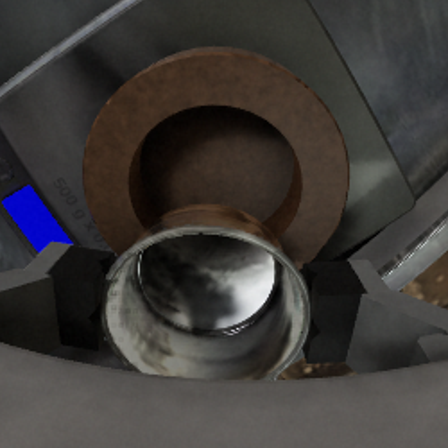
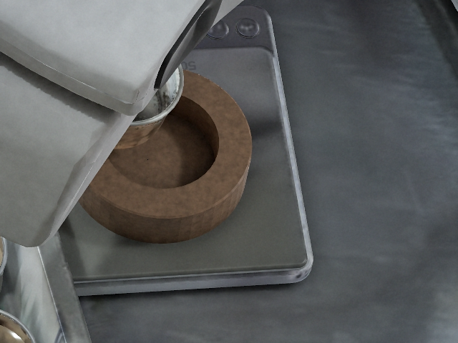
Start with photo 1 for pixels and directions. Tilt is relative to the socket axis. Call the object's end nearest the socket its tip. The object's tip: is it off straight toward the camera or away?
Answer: Away, by 9.9°.

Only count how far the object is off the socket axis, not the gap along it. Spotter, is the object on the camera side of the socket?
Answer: No

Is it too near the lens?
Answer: No
